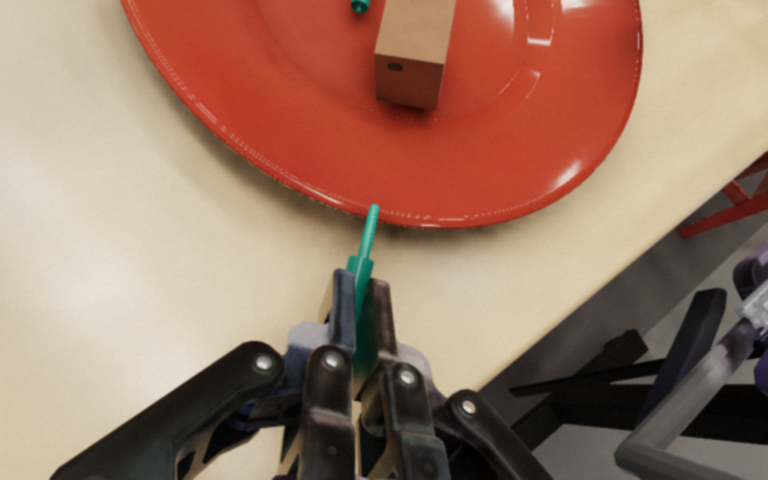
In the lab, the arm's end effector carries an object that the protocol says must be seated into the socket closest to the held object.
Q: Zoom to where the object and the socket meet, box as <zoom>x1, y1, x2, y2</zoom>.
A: <zoom>200, 0, 570, 370</zoom>
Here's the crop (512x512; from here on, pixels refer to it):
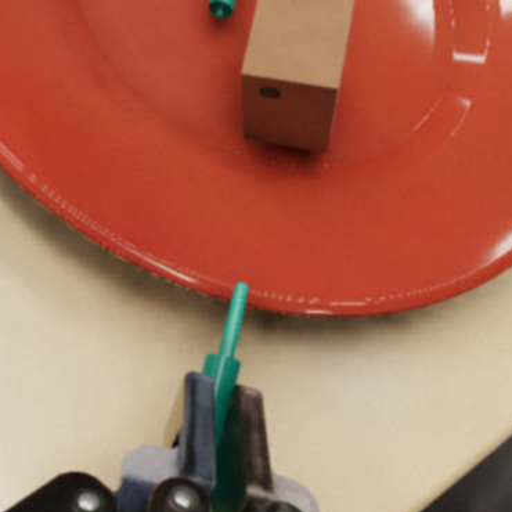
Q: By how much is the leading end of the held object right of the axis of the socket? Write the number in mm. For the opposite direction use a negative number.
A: 3.6
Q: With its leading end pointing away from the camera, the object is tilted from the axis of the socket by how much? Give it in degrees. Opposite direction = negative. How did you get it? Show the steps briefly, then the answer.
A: Leading end at (242, 283)
30 mm back along its center line: (218, 390)
If it were straight, that would be at (220, 389)
The difference has a component of 1.1 px away from the camera
At about 0.87 px/mm, that's 1.1 / 0.87 = 1.3 mm
Its tail end leans asin(1.3 / 30) = 2° that way, so its leading end points towards the camera
Answer: -2
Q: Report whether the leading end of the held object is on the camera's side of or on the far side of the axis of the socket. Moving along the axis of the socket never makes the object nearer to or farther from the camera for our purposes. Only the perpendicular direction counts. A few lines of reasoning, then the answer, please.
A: Leading end at (242, 283), socket at (269, 92)
Gap along the axis ≈ 64.5 mm
Pushed straight in, it lands at (284, 83)
Its miss has a component of 11.9 px towards the camera
Scale that way ≈ 2.03 px/mm
Offset = 11.9 / 2.03 = 5.9 mm
Answer: Camera's side
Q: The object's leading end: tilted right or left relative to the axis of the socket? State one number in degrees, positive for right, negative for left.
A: 1
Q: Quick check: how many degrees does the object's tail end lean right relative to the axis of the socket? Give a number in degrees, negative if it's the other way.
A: -1
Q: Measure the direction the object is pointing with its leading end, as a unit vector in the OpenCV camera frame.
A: [0.21, -0.94, 0.26]
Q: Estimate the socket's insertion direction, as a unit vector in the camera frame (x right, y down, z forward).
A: [0.18, -0.93, 0.30]
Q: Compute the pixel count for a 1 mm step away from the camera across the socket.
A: 2.0
